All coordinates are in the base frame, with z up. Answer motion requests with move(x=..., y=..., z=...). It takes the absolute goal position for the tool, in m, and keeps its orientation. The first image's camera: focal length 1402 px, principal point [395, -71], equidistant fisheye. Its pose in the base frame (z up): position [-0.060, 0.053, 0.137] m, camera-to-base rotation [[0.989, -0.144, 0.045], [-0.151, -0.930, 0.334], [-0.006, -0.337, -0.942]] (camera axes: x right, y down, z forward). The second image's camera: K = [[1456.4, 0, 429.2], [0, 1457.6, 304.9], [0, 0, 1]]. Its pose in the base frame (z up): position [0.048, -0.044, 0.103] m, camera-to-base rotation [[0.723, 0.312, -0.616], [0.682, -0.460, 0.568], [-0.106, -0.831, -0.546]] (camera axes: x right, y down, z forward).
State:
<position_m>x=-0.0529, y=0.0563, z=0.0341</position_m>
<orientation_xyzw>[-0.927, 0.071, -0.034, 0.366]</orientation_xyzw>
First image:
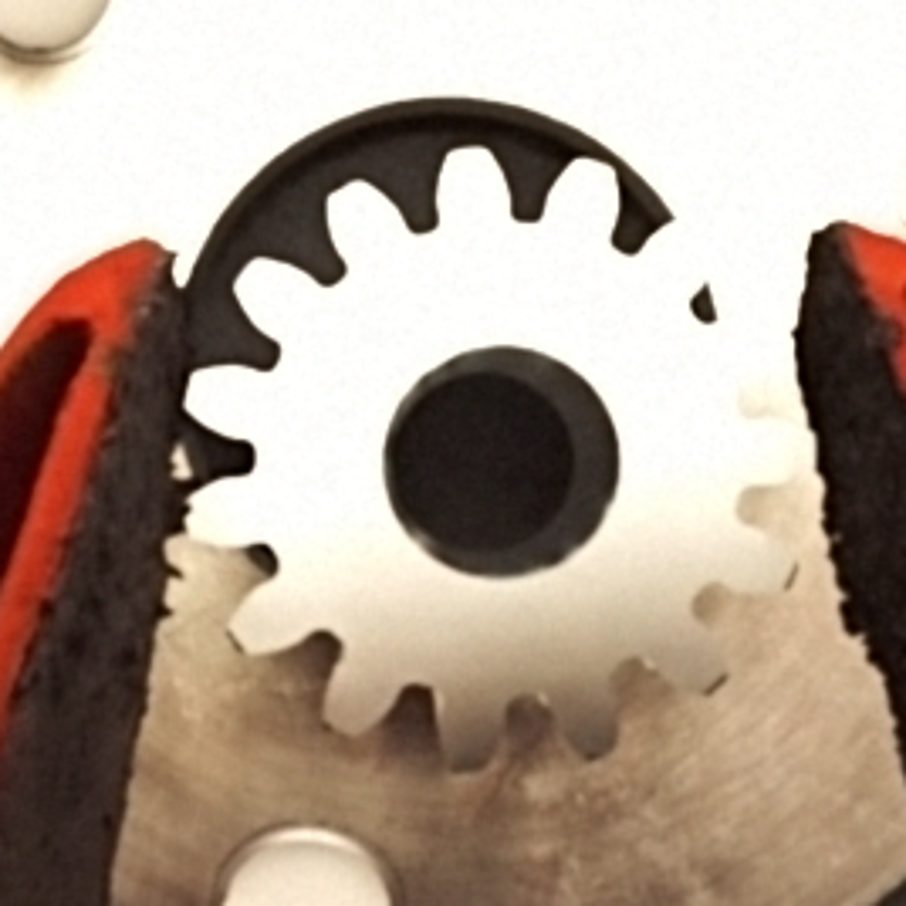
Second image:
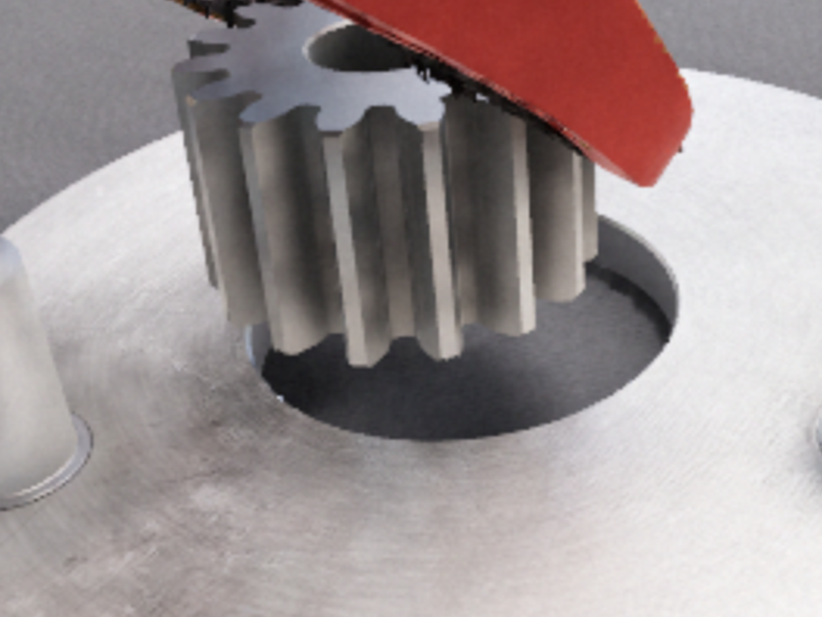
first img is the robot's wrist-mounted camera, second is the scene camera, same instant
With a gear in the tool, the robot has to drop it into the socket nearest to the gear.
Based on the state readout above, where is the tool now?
x=-0.0529, y=0.0563, z=0.0341
